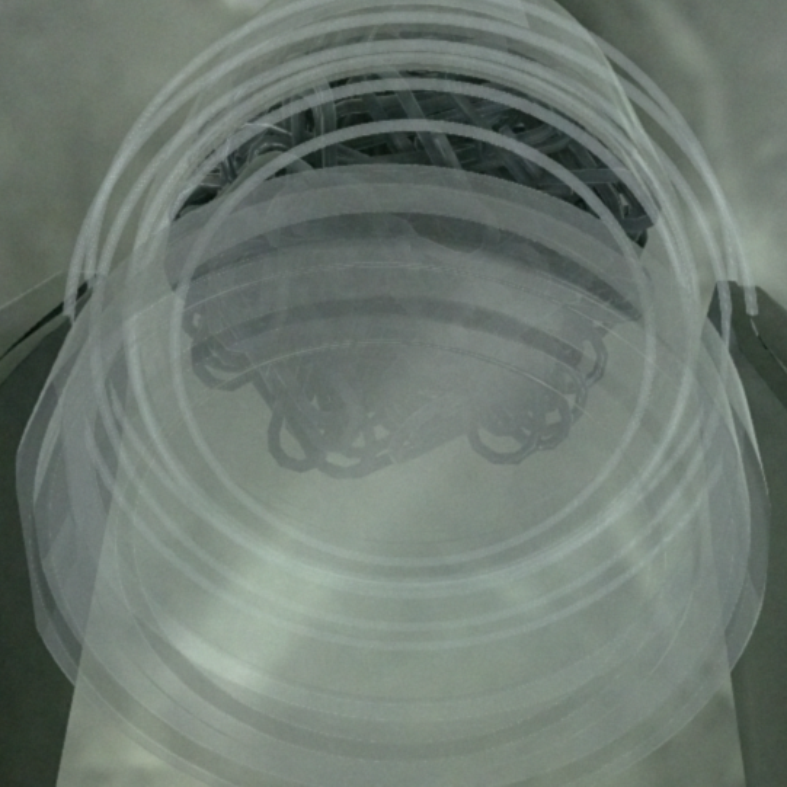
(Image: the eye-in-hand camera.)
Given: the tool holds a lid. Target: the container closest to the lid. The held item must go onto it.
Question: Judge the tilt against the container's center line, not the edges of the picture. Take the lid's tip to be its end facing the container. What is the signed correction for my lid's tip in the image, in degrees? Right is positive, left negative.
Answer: -3°

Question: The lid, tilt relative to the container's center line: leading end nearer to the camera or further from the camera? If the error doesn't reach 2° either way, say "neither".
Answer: nearer

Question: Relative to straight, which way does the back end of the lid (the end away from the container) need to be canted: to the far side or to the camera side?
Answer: Camera side

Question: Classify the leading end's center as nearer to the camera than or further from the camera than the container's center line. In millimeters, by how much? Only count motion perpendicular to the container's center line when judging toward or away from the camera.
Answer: further, 8 mm

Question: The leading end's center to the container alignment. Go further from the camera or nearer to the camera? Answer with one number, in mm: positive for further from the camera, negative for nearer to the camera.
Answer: -8

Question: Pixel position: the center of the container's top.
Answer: [414, 359]

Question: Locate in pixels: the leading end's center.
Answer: [400, 477]

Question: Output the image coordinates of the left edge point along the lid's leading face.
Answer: [47, 467]

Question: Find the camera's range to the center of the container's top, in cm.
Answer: 13.3 cm

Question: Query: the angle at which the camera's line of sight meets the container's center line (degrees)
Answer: 24°

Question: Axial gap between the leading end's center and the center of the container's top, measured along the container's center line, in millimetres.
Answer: 6 mm

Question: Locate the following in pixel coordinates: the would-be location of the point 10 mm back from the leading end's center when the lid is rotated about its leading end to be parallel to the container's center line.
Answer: [399, 537]

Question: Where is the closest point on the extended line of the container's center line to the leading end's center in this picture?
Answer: [415, 389]

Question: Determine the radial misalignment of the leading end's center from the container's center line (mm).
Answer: 8 mm
